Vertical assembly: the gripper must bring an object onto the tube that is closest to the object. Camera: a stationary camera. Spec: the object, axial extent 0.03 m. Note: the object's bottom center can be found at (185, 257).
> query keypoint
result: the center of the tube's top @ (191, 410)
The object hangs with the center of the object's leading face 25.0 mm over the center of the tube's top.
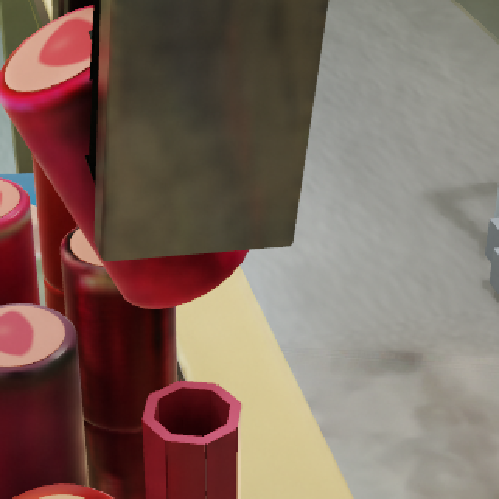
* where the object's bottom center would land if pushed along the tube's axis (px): (189, 424)
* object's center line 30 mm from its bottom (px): (64, 49)
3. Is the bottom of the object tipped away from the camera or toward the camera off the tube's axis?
away
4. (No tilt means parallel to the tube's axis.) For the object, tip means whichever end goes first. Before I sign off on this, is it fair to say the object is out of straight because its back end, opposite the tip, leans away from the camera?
No
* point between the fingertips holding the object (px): (164, 178)
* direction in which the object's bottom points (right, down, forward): [0.45, 0.70, 0.55]
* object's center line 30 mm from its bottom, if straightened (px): (179, 11)
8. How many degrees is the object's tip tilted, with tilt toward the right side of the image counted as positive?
23°
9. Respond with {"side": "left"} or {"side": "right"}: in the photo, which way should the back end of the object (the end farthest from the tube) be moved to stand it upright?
{"side": "right"}
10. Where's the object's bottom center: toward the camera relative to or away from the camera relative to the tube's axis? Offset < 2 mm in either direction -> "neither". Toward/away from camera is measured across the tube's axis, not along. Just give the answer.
toward
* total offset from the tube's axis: 2.6 mm
